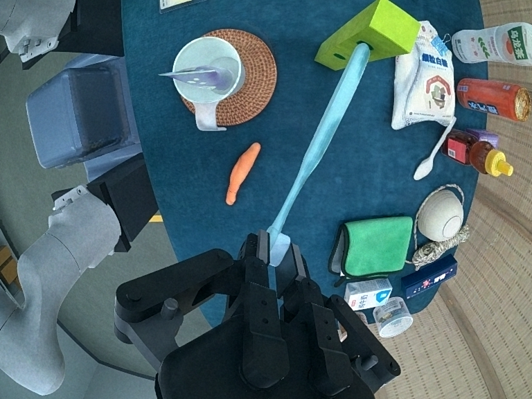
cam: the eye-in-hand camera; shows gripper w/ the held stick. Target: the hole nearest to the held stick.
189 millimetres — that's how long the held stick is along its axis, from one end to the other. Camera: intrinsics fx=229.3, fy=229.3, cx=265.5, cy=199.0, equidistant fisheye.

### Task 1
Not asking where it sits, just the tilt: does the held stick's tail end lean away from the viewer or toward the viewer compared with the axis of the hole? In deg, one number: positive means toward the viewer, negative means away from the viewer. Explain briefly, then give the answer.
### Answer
If it were straight, the held stick would be seen about 70° from end-on
It's seen about 48° from end-on
Its tail end leans 70 - 48 = 22° toward the viewer, so its leading end points away from the viewer
Answer: 22
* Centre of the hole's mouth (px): [364, 45]
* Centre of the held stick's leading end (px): [364, 45]
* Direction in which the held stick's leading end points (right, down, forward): [0.45, -0.89, -0.05]
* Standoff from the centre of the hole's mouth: 3.4 mm
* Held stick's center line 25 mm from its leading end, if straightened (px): [353, 70]
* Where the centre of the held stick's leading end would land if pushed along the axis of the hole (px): [365, 42]
